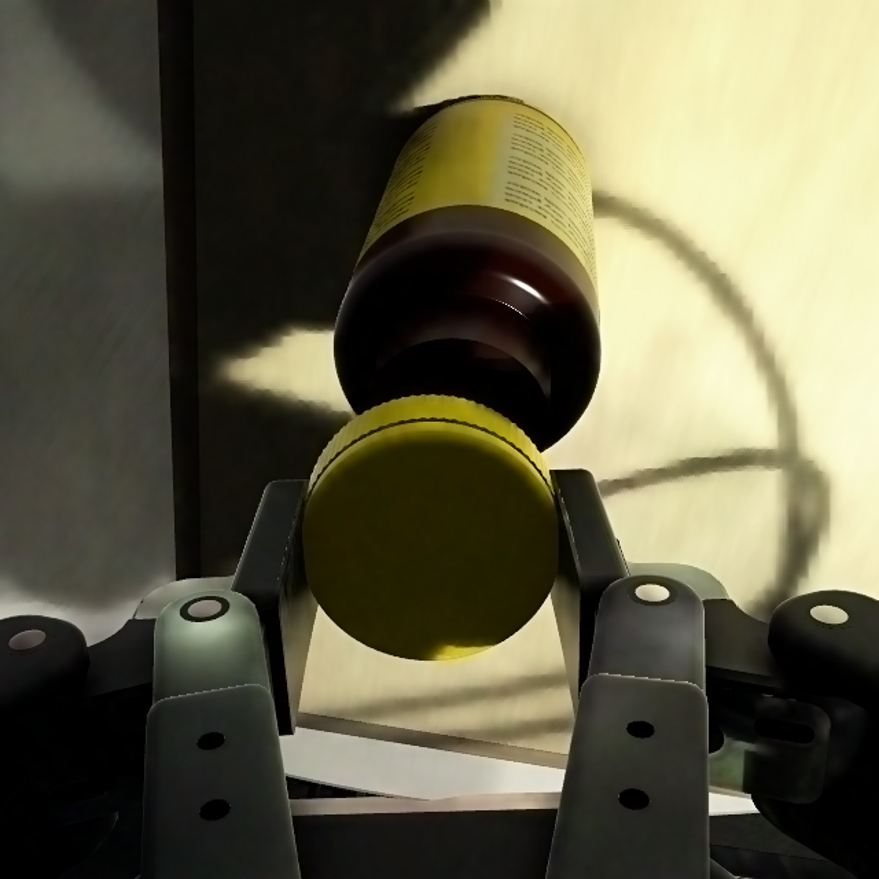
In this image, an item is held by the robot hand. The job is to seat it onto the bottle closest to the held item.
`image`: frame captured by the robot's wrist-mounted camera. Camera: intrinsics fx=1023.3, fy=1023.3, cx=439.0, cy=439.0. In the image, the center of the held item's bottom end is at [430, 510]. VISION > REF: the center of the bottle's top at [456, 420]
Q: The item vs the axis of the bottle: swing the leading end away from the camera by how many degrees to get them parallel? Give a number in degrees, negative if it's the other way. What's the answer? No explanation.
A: -13

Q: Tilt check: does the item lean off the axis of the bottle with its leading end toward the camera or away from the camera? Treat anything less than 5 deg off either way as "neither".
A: away

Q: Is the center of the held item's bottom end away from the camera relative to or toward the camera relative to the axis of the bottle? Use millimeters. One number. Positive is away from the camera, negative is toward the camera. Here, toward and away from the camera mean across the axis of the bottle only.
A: 6

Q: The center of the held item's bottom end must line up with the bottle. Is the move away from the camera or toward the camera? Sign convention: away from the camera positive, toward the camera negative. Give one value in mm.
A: -6

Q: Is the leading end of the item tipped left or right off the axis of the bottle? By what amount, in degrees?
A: 4 deg left

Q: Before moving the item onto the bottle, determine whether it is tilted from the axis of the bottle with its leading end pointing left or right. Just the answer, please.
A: left
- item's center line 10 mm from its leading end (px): [431, 539]
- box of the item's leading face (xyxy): [307, 393, 554, 616]
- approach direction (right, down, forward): [0.10, -0.56, 0.82]
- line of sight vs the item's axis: 26 deg
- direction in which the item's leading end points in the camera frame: [-0.01, -0.38, 0.92]
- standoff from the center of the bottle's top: 18 mm
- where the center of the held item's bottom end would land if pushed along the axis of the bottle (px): [441, 447]
